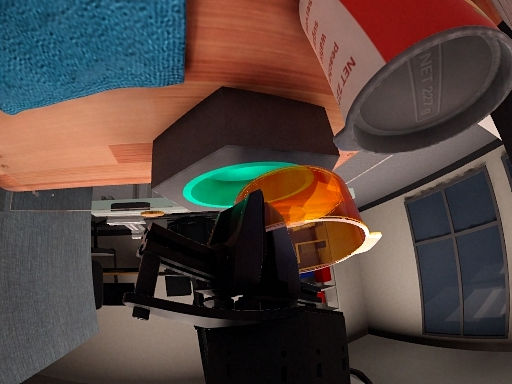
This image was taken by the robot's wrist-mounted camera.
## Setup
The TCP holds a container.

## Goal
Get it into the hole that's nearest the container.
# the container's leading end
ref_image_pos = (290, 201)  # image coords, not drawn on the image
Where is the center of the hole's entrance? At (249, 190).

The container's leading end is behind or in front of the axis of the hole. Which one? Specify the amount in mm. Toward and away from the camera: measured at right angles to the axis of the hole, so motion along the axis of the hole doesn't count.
Hard to tell from this view: somewhere between 11.0 mm in front and 1.0 mm in front. A closer look or another angle would help.
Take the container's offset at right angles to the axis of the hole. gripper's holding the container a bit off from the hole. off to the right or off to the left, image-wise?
to the right
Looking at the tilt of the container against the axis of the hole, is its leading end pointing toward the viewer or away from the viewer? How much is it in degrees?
20 deg away
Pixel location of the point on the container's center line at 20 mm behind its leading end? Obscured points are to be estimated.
(295, 227)
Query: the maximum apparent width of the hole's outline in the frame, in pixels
116
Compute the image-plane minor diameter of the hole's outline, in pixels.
37
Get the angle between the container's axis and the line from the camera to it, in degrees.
57
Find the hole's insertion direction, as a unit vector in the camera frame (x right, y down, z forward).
[-0.14, -0.95, 0.29]
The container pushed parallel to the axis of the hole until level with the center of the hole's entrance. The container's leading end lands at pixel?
(287, 182)
